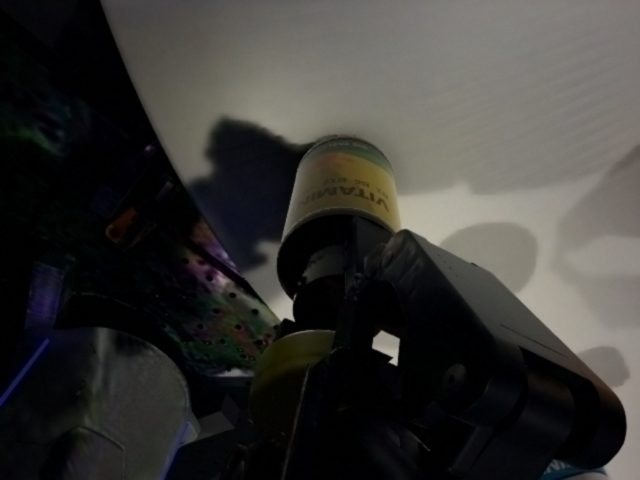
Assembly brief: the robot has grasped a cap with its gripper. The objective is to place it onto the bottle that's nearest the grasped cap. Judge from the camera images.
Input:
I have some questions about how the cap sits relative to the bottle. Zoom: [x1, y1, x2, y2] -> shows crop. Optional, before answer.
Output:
[220, 220, 450, 450]
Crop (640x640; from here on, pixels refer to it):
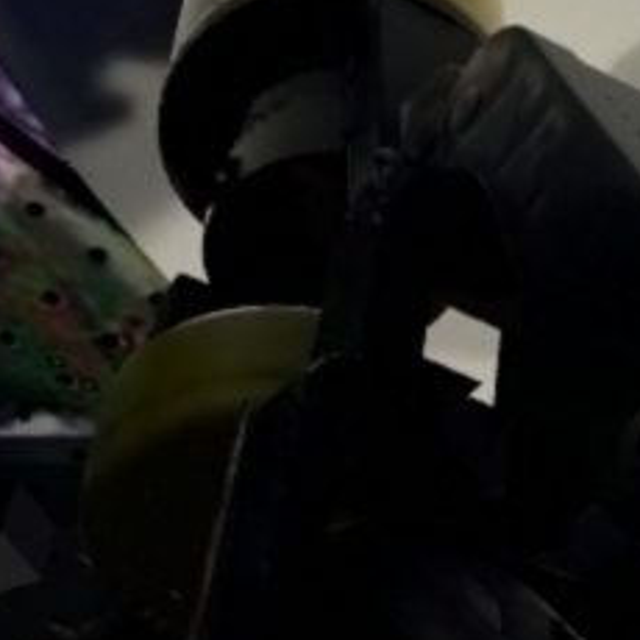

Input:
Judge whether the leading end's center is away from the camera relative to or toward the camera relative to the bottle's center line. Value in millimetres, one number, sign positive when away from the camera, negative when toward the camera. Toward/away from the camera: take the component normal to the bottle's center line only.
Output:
4.8

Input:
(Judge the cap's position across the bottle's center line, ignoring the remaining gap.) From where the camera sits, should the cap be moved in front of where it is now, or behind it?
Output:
in front

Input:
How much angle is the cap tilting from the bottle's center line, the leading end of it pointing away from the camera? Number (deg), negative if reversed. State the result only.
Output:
-0.4

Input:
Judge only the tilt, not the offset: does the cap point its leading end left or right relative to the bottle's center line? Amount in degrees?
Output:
Left, 1.3°

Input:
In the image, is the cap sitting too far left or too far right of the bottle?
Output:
Left

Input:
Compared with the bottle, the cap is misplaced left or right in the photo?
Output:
Left
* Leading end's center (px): (280,440)
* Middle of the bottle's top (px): (333,258)
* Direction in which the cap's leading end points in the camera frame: [0.04, -0.54, 0.84]
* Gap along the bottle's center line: 24.8 mm
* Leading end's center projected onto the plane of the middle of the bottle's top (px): (292,285)
